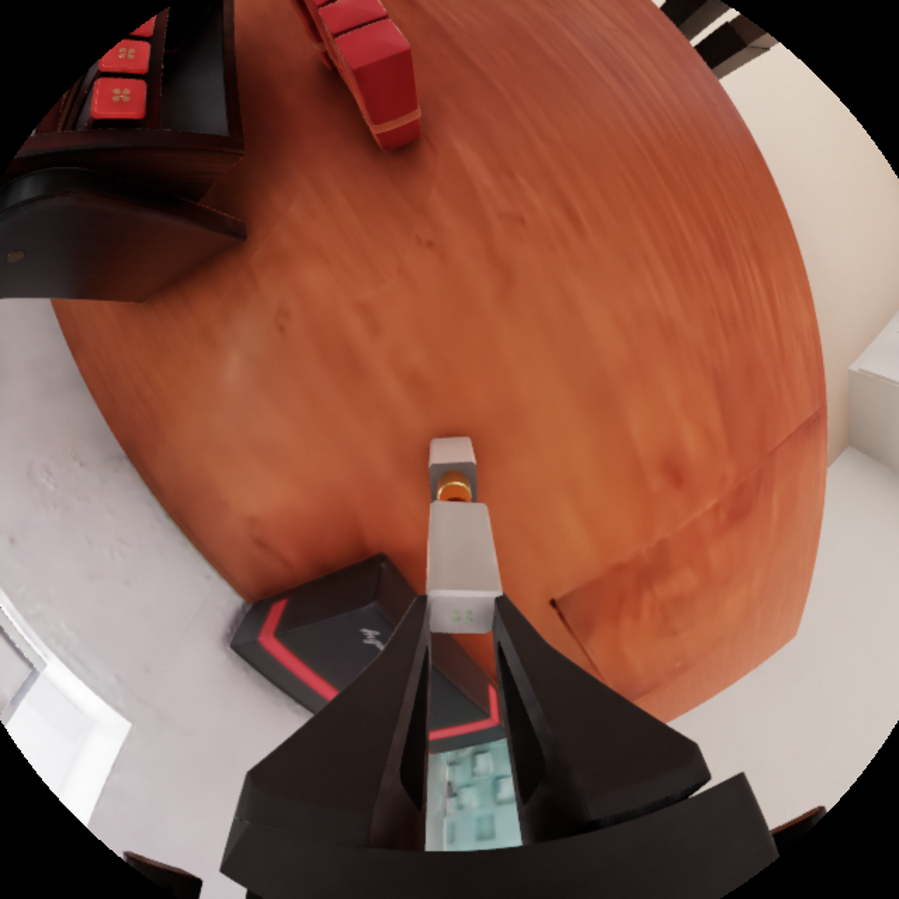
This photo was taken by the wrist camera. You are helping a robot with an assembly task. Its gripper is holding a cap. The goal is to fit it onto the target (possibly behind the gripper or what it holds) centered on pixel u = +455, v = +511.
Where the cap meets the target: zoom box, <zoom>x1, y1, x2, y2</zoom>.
<zoom>370, 460, 540, 630</zoom>
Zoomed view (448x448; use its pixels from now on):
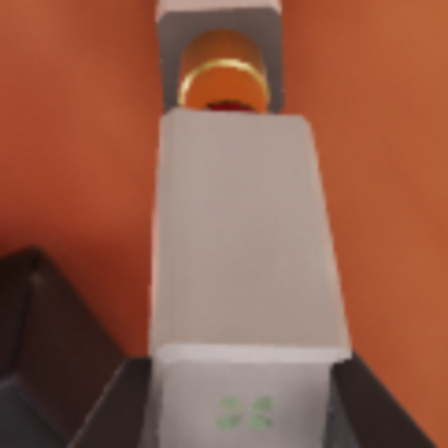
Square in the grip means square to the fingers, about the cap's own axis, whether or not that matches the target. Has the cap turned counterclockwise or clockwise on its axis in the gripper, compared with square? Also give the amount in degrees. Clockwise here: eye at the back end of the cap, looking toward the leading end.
clockwise, 8°
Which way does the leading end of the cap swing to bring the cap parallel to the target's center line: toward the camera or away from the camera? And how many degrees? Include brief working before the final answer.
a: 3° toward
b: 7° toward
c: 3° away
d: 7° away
If it were straight, the cap would be seen about 33° from end-on
It's seen about 40° from end-on
Its back end leans 40 - 33 = 7° away from the camera, so its leading end points toward the camera
So: d
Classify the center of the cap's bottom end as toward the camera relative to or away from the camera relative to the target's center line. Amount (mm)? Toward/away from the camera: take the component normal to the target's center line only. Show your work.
Leading end at (230, 170), target at (227, 137)
Gap along the axis ≈ 5.4 mm
Pushed straight on, it lands at (228, 151)
Its miss has a component of 13.2 px away from the camera
Scale that way ≈ 5.58 px/mm
Offset = 13.2 / 5.58 = 2.4 mm
So: away, 2.4 mm
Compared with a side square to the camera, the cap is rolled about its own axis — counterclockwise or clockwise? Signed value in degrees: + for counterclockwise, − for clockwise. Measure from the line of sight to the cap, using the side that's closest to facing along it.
-9
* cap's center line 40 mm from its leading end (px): (244, 387)
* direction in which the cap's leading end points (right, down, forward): [-0.02, -0.47, 0.88]
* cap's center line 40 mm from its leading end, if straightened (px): (244, 362)
